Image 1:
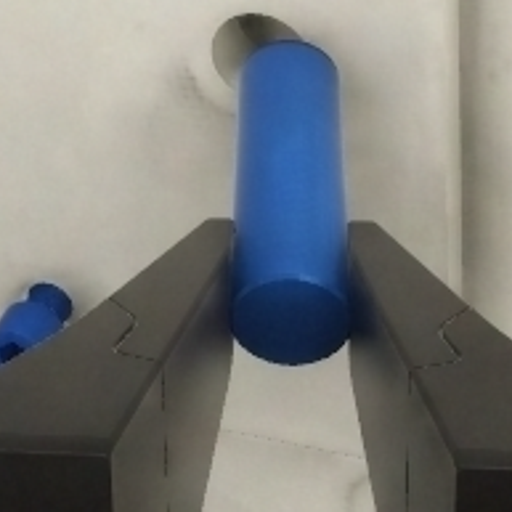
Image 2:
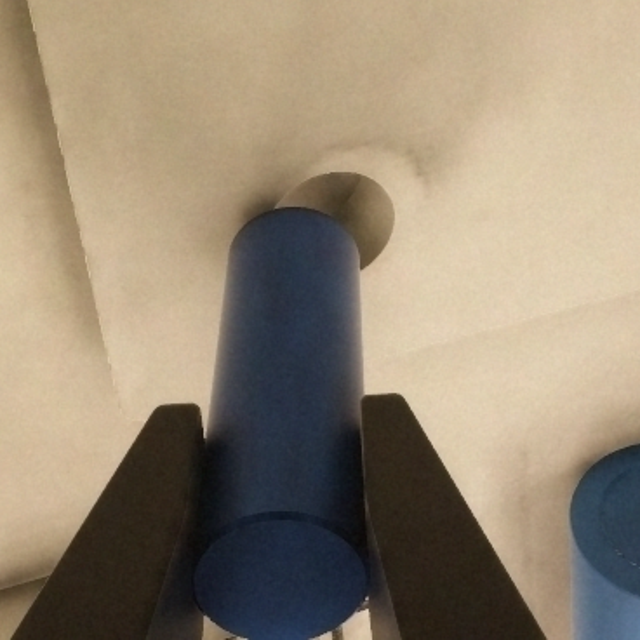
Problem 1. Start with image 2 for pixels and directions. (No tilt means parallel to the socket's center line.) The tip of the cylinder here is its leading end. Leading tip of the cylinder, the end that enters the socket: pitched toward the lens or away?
Away
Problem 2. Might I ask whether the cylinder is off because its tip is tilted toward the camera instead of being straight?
No
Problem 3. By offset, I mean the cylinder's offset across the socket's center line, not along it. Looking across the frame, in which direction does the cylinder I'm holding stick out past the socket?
To the left.
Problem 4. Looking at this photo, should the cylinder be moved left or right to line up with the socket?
It should be moved right.
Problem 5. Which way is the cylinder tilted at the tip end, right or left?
Right
